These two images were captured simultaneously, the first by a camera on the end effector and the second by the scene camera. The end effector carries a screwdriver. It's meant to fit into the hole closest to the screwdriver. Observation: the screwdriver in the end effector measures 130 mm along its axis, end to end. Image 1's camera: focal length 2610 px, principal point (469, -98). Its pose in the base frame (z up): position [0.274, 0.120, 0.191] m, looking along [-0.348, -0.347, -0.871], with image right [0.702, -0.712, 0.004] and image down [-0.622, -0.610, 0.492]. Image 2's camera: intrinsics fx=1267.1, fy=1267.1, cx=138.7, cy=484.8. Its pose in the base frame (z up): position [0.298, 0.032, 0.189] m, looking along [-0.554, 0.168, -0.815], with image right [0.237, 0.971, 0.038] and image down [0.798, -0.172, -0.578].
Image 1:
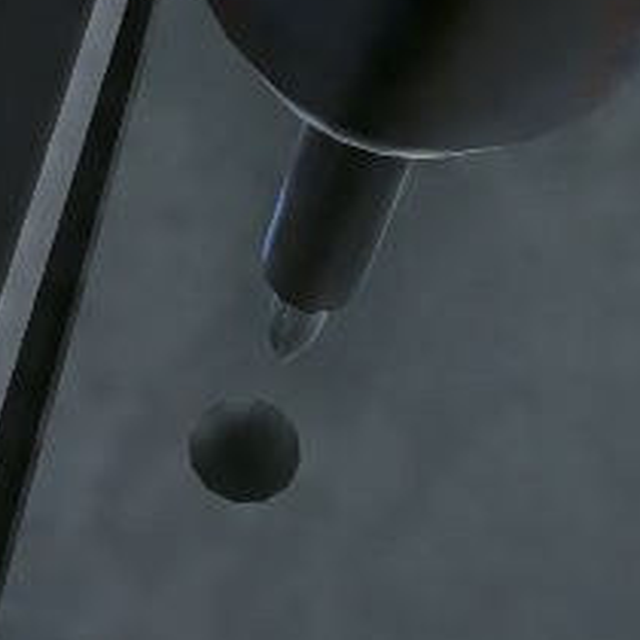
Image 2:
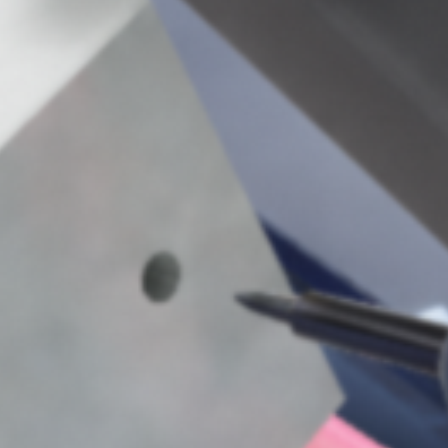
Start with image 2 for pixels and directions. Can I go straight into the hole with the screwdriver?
Yes. It's lined up and straight, so slide it straight in.
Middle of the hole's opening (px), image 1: (244, 449)
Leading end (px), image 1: (282, 355)
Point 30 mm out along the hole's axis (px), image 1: (344, 194)
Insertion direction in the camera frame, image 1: [-0.22, 0.54, 0.81]
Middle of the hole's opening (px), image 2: (161, 277)
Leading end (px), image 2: (236, 297)
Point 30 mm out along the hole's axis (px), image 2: (362, 327)
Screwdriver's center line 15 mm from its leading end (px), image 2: (343, 324)
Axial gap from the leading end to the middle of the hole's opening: 12.4 mm
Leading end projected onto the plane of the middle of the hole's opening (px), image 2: (161, 278)
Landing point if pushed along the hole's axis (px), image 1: (246, 448)
